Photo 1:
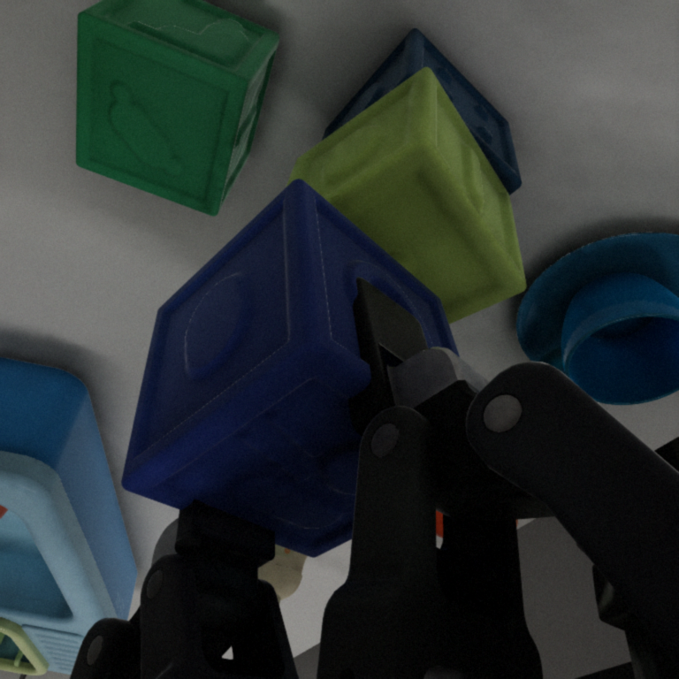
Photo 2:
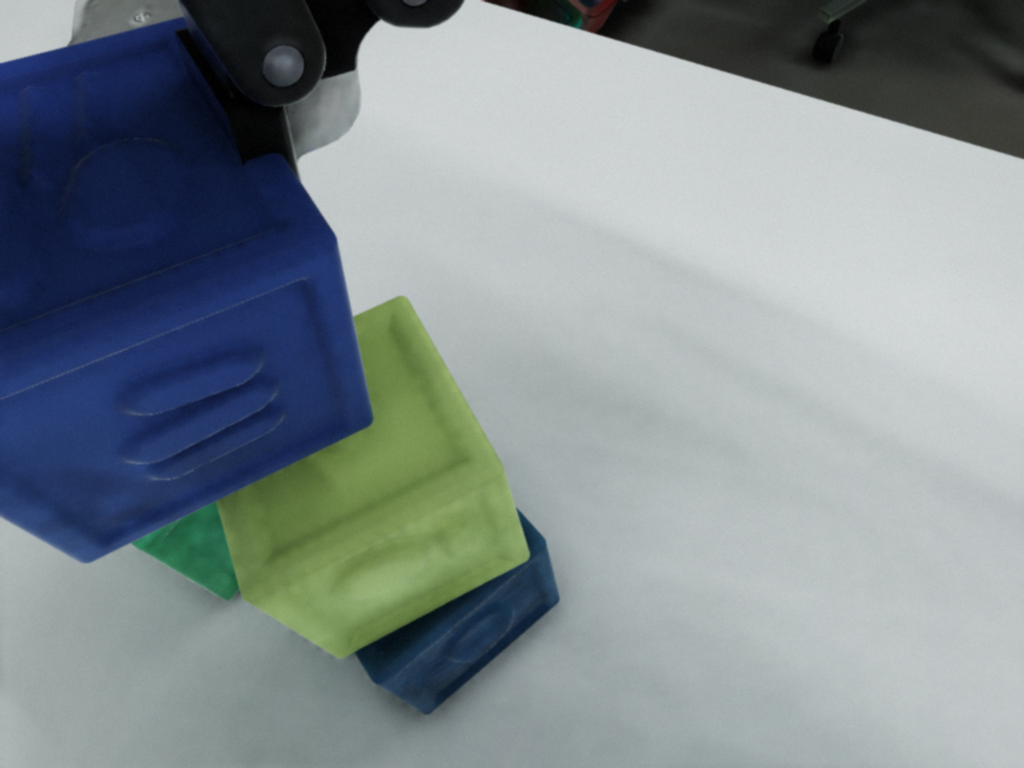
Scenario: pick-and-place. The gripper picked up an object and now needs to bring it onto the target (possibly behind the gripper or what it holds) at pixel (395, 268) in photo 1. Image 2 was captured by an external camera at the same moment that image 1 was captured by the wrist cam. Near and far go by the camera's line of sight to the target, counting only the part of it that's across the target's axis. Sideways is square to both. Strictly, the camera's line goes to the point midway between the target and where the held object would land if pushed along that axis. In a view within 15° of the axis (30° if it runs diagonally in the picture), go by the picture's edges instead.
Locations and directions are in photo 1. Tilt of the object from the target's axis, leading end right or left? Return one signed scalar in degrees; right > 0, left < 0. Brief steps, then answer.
Leading end at (301, 302)
50 mm back along its center line: (308, 464)
If it were straight, that would be at (258, 461)
The difference has a component of 49.6 px right
At about 4.96 px/mm, that's 49.6 / 4.96 = 10.0 mm
Its rear end leans asin(10.0 / 50) = 12° that way, so its leading end points left
Answer: -12

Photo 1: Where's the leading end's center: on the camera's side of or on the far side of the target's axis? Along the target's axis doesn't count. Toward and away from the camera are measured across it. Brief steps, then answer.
Photo 1: leading end at (301, 302), target at (395, 268)
Photo 2: leading end at (188, 382), target at (332, 425)
Let g be the gap along the axis, d the offset away from photo 1's camera, and s the offset to the right in photo 1
s ≈ -23.5 mm
In photo 1 it looks 10.8 mm out along the axis: 0.59 g + 0.8 d + 0.1 s = 10.8
In photo 2 it looks 22.3 mm out along the axis: 0.6 g - 0.46 d - 0.66 s = 22.3
Solving: g = 15.3 mm, d = 5.2 mm
Answer: Far side

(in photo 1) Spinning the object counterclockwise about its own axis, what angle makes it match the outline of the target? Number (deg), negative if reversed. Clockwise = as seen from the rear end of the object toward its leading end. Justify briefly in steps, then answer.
Across its leading end, its midline runs from (236, 355) to (378, 241)
Matched to the target, that would run from (229, 351) to (384, 247)
So it's rolled about 5° counterclockwise
Answer: -5
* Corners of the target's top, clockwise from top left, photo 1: (261, 245), (426, 138), (529, 291), (373, 361)
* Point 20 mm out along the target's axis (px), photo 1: (391, 315)
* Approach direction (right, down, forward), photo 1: [0.12, -0.69, 0.72]
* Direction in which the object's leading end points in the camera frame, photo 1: [-0.08, -0.70, 0.71]
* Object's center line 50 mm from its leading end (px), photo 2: (59, 189)
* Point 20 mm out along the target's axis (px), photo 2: (295, 371)
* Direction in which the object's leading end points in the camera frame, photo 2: [-0.07, 0.50, 0.86]
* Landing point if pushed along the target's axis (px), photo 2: (226, 421)
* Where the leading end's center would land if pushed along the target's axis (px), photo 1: (310, 268)
